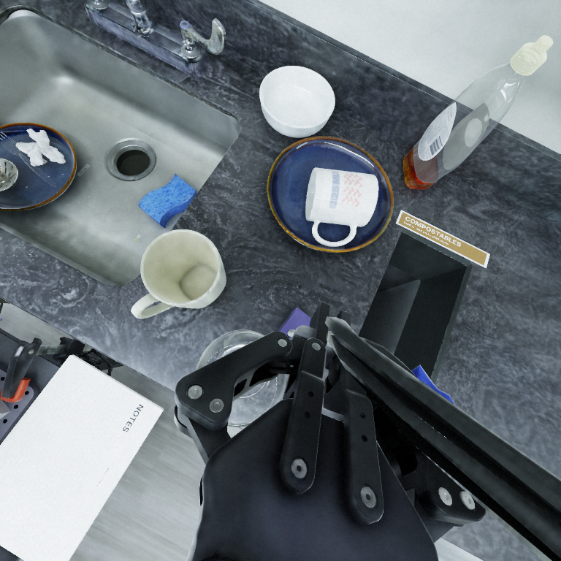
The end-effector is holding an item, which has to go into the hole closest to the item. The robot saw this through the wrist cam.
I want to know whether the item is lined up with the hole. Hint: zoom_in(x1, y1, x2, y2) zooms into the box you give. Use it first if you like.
zoom_in(240, 280, 340, 380)
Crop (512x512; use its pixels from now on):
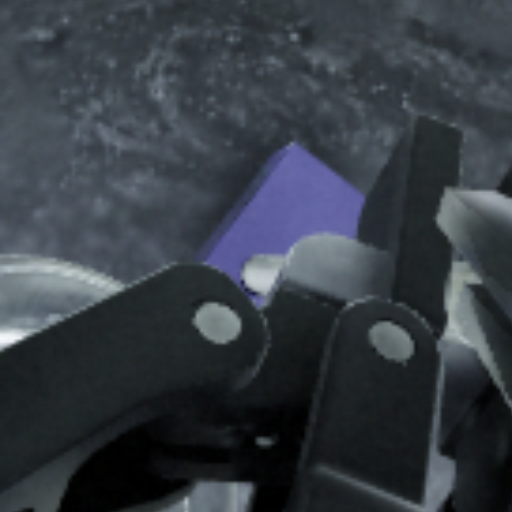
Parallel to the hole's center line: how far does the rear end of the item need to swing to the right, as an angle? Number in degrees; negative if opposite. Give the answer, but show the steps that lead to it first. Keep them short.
Leading end at (260,273)
50 mm back along its center line: (286,277)
If it were straight, that would be at (290,273)
The difference has a component of 3.5 px to the left
At about 4.13 px/mm, that's 3.5 / 4.13 = 0.8 mm
Its rear end leans asin(0.8 / 50) = 1° that way, so its leading end points to the right
Final answer: +1
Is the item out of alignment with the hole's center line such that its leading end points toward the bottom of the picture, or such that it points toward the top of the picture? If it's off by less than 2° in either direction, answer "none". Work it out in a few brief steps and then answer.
Leading end at (260,273)
50 mm back along its center line: (286,277)
If it were straight, that would be at (290,273)
The difference has a component of 4.0 px toward the bottom of the picture
At about 4.25 px/mm, that's 4.0 / 4.25 = 0.9 mm
Its rear end leans asin(0.9 / 50) = 1° that way, so its leading end points toward the top of the picture
Final answer: none
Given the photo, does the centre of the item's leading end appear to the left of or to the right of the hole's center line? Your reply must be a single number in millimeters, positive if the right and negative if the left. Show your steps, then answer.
Leading end at (260,273), hole at (261,276)
Gap along the axis ≈ 0.4 mm
Pushed straight in, it lands at (260,273)
Its miss has a component of 1.2 px to the left
Scale that way ≈ 3.54 px/mm
Offset = 1.2 / 3.54 = 0.3 mm
Final answer: -0.3
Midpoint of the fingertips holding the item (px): (459,190)
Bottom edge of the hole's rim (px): (262,298)
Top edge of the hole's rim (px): (261,254)
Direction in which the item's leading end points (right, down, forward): [-0.08, 0.20, 0.98]
